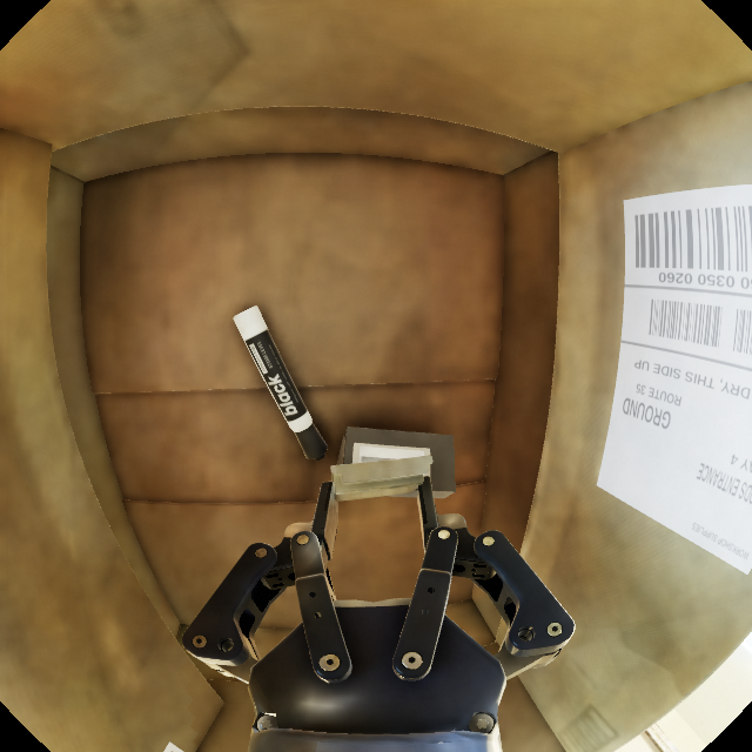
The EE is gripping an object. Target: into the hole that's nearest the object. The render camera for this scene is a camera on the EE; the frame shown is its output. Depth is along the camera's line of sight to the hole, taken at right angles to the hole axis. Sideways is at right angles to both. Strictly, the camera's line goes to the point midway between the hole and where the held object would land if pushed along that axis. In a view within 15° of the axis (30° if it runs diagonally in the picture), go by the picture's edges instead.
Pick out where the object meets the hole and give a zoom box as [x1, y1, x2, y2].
[250, 440, 450, 640]
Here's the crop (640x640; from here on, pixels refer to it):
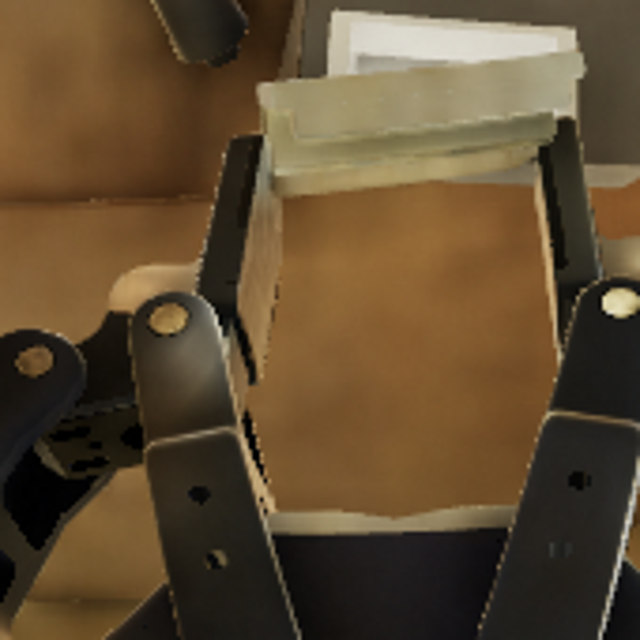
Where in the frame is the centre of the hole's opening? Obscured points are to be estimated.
(454, 76)
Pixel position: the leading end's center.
(388, 128)
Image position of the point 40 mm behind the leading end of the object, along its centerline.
(435, 138)
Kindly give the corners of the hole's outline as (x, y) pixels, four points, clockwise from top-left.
(351, 20), (557, 36), (557, 129), (344, 116)
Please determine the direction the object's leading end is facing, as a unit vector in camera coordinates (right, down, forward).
[-0.17, 0.26, 0.95]
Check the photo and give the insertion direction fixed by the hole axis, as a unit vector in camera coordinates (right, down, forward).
[-0.12, 0.50, 0.86]
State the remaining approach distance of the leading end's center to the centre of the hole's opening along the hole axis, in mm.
Hard to tell from this far: roughly 31 to 55 mm. A closer look would help.
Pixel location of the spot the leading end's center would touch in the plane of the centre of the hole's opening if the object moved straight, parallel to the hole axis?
(369, 167)
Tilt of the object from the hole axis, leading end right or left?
Left
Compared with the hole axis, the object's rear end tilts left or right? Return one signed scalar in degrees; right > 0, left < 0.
10
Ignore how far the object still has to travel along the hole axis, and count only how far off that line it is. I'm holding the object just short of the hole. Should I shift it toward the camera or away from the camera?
I should shift it away from the camera.
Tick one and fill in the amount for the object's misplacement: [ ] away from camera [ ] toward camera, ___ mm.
Toward camera, 25.9 mm
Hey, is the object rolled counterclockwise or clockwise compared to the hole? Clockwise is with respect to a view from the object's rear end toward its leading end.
Counterclockwise
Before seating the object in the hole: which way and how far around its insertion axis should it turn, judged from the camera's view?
clockwise 11°
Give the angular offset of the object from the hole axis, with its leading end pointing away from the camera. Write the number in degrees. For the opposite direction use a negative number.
12
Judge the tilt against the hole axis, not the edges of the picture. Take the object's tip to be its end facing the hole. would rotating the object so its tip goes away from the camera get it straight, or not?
no
